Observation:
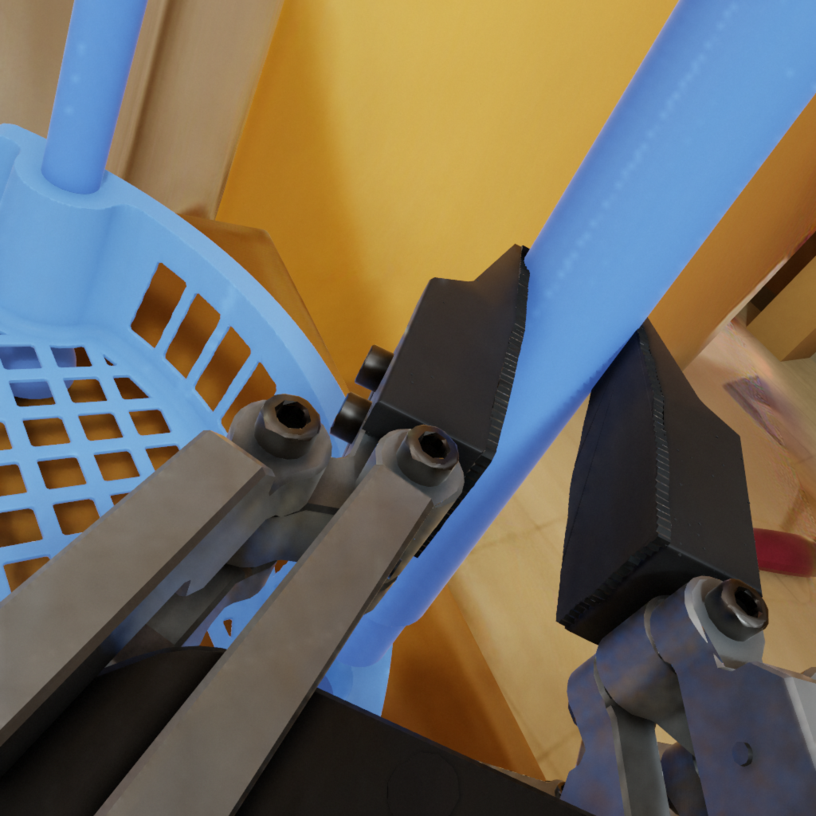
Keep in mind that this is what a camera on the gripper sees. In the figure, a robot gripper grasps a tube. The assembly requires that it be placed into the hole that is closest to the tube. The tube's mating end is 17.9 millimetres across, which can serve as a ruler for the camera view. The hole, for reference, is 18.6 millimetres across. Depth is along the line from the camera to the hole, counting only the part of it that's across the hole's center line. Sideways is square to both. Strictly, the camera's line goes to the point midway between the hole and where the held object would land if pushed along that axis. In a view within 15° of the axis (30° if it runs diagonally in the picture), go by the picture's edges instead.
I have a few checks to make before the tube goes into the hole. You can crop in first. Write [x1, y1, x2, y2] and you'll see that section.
[260, 540, 450, 730]
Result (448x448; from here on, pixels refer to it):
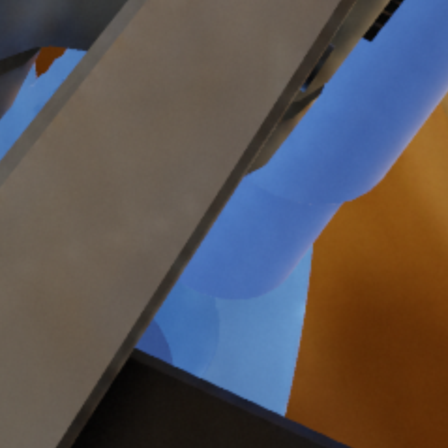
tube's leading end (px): (215, 222)
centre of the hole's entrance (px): (138, 311)
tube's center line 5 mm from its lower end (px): (233, 194)
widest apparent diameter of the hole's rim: 179 px
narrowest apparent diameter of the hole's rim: 151 px
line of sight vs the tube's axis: 39 degrees
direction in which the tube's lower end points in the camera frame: [-0.41, 0.72, 0.56]
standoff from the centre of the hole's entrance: 18.5 mm
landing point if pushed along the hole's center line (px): (143, 310)
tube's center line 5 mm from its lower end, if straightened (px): (236, 197)
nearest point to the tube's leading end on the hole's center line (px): (210, 223)
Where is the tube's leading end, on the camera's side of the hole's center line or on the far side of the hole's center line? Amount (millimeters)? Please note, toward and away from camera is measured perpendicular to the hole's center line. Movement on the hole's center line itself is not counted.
far side, 0.5 mm
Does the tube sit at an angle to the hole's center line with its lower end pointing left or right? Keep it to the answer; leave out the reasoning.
right
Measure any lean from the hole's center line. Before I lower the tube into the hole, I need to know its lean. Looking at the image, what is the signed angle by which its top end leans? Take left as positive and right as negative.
4°
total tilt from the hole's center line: 4 degrees
